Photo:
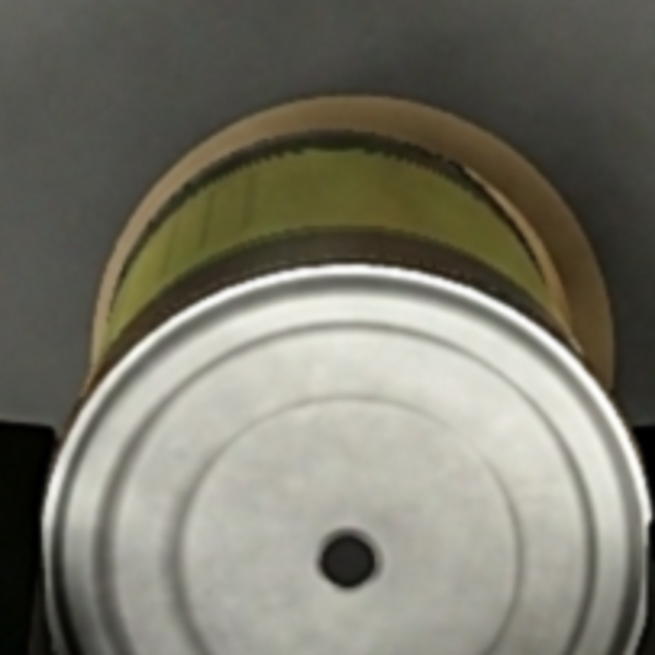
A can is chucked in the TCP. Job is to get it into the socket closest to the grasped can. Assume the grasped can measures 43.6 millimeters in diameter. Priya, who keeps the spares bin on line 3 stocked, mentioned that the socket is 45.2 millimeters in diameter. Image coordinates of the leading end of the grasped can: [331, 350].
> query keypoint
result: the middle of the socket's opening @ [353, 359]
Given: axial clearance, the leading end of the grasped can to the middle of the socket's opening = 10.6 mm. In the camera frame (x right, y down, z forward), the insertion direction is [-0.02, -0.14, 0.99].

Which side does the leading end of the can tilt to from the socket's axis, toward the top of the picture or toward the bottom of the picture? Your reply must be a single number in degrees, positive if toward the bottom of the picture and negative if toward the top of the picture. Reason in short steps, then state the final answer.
Leading end at [331, 350]
50 mm back along its center line: [344, 516]
If it were straight, that would be at [334, 432]
The difference has a component of 84.3 px toward the bottom of the picture
At about 13.23 px/mm, that's 84.3 / 13.23 = 6.4 mm
Its rear end leans asin(6.4 / 50) = 7° that way, so its leading end points toward the top of the picture
Final answer: -7
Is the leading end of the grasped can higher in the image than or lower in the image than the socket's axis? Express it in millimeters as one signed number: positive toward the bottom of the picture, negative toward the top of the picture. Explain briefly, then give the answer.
Leading end at [331, 350], socket at [353, 359]
Gap along the axis ≈ 10.6 mm
Pushed straight in, it lands at [330, 337]
Its miss has a component of 21.7 px toward the top of the picture
Scale that way ≈ 9.67 px/mm
Offset = 21.7 / 9.67 = 2.2 mm
Final answer: -2.2
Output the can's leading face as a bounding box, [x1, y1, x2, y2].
[107, 128, 552, 559]
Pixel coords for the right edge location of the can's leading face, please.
[552, 349]
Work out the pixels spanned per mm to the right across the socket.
9.7
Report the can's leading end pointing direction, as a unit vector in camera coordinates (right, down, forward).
[-0.03, -0.27, 0.96]
